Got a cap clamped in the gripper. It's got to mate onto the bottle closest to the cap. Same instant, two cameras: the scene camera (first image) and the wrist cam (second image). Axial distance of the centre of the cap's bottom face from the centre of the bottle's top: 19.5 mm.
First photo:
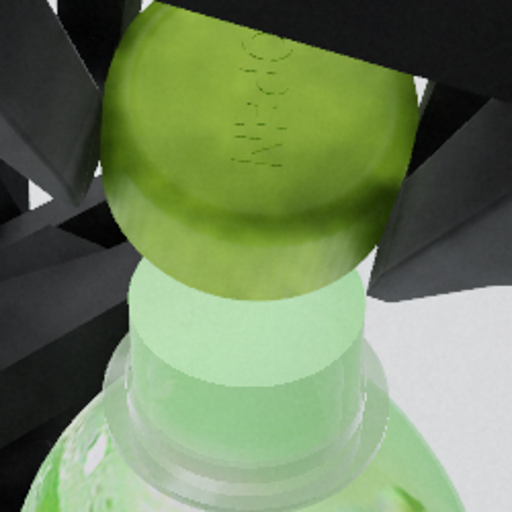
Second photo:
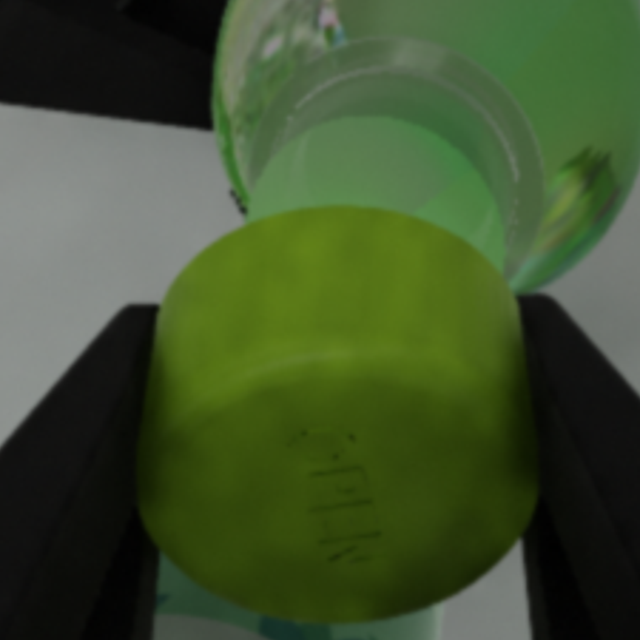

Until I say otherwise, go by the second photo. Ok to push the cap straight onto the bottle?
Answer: Not yet. Swing the cap's tail end 15° left and 17° toward the camera, pivoting on its leading end. Then slide it straight on.
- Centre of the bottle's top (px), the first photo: (246, 295)
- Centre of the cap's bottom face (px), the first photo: (250, 159)
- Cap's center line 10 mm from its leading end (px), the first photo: (259, 111)
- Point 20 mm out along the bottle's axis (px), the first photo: (250, 153)
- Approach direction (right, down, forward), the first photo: [0.02, 0.80, 0.60]
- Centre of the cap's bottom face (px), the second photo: (339, 349)
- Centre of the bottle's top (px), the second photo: (372, 244)
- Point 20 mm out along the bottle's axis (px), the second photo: (336, 347)
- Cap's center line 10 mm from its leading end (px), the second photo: (338, 457)
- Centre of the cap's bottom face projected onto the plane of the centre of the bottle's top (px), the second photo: (374, 248)
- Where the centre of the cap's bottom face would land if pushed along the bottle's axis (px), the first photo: (247, 297)
